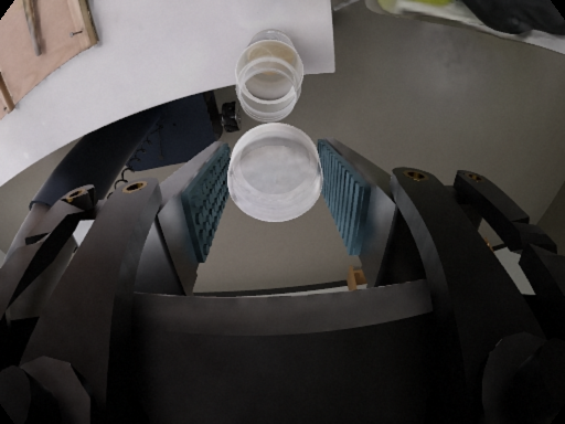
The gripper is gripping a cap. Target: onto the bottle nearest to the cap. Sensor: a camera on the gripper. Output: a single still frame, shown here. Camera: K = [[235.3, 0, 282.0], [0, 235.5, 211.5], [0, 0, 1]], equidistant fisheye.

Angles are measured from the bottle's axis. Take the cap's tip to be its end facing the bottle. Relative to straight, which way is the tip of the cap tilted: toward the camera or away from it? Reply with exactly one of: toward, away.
away
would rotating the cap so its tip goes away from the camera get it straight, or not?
no
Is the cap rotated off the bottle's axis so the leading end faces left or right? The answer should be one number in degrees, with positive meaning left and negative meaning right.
-1
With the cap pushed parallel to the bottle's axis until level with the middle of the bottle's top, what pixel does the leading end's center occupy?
(273, 124)
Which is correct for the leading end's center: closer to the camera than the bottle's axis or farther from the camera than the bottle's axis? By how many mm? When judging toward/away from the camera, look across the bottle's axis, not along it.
Farther, 19.2 mm
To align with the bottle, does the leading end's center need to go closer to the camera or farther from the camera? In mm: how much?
Closer, 19.2 mm
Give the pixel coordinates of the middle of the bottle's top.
(267, 96)
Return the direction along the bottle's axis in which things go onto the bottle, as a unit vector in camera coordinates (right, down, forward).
[-0.04, -0.75, 0.66]
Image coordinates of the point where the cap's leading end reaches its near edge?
(275, 121)
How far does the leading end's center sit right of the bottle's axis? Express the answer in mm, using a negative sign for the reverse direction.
+3.6
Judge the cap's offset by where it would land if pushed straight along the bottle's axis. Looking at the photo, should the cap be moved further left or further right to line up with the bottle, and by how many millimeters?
Further left, 3.6 mm
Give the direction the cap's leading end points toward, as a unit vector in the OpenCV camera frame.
[-0.03, -0.59, 0.80]
